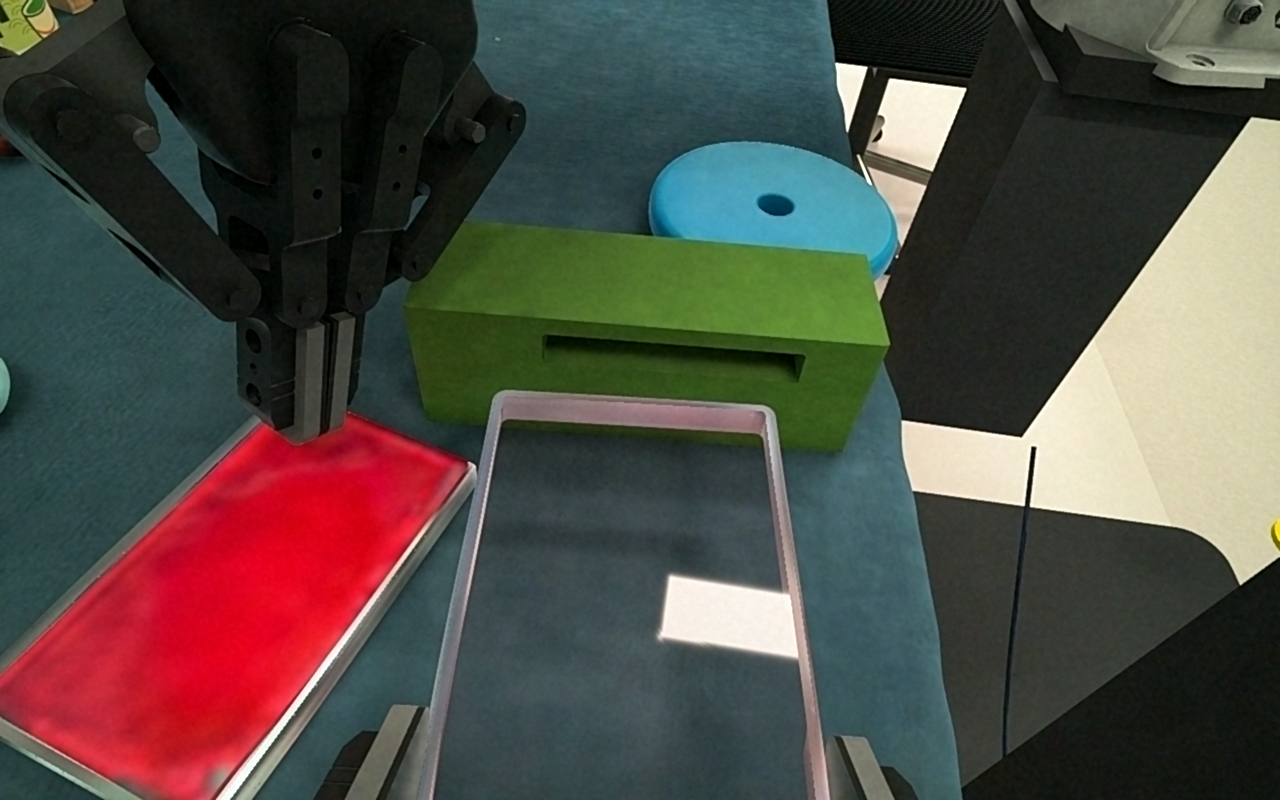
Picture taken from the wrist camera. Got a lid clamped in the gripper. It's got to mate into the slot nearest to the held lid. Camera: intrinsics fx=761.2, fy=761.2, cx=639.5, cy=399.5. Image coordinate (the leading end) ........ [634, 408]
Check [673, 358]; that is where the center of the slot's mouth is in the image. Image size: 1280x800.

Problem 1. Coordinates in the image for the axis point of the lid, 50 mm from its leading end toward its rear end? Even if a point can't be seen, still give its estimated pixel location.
[630, 555]

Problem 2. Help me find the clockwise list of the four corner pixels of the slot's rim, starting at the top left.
[541, 333], [807, 354], [797, 383], [542, 362]

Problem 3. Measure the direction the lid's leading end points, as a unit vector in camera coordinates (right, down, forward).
[0.02, -0.74, 0.67]

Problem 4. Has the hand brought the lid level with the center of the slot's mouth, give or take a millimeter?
No

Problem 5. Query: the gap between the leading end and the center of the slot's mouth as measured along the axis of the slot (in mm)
22.1 mm

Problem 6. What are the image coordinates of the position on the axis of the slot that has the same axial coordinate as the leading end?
[672, 411]

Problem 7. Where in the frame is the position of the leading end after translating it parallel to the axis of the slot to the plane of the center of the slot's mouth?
[637, 356]

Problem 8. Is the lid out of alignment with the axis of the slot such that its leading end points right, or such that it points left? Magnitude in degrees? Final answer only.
Left, 1 degree

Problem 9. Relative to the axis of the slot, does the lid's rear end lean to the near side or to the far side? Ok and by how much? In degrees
0 degrees

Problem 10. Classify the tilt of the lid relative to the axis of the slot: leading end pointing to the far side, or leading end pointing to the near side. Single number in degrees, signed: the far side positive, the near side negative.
0

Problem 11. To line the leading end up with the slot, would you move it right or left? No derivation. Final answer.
Right

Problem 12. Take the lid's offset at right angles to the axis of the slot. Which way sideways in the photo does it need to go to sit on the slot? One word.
right

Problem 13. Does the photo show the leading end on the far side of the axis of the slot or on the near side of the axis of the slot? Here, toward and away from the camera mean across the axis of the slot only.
Near side
